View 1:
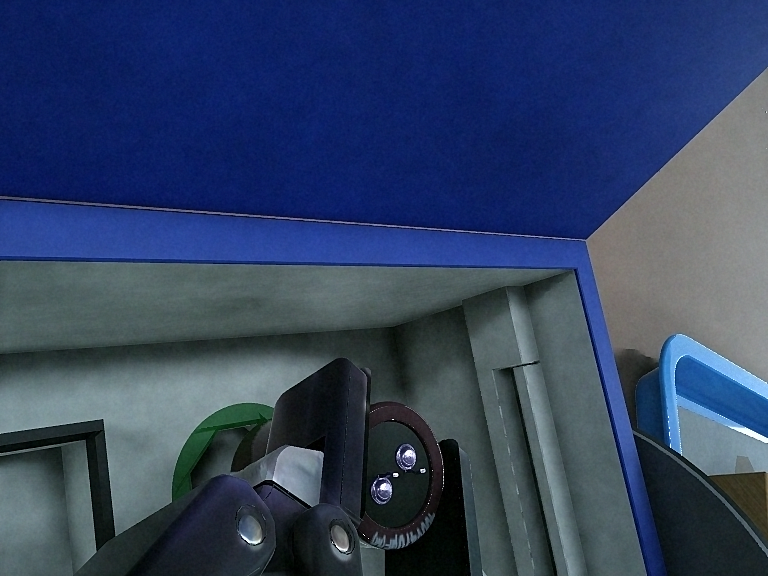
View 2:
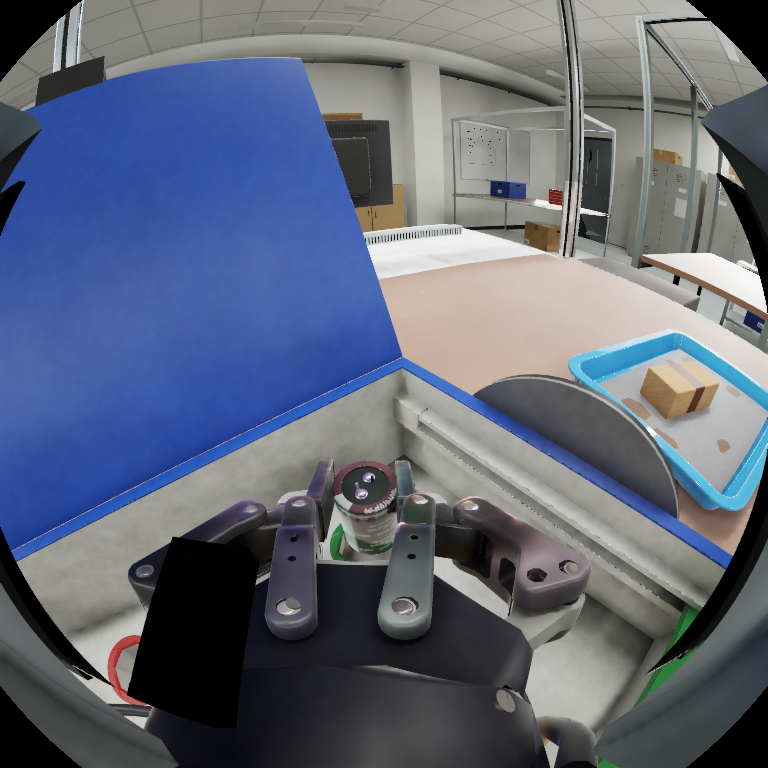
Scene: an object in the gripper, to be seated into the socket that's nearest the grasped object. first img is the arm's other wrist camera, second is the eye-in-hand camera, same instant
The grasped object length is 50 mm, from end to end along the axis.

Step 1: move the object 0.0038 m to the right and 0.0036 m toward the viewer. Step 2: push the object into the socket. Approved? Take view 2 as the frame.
No. That move goes the wrong way. Swing the object's back end 2.2 deg away from the viewer, pivoting on its leading end. Move the object 0.0038 m to the left and 0.0036 m toward the viewer. Then guide it straight in.
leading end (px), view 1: [279, 476]
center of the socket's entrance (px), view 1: [251, 486]
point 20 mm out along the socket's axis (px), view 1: [293, 483]
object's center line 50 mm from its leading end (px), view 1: [408, 472]
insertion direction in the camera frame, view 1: [-0.66, 0.25, 0.71]
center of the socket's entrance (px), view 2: [367, 543]
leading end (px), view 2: [372, 531]
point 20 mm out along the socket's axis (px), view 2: [364, 526]
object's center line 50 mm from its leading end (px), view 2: [364, 479]
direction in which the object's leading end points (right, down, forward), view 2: [0.05, 0.80, 0.60]
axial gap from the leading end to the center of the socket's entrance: 0.0064 m
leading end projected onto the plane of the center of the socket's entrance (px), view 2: [373, 537]
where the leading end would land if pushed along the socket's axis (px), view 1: [266, 477]
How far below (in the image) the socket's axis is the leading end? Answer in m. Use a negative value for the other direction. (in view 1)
-0.0020
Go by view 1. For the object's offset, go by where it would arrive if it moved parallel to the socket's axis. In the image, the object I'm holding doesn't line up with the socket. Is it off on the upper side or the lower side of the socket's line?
upper
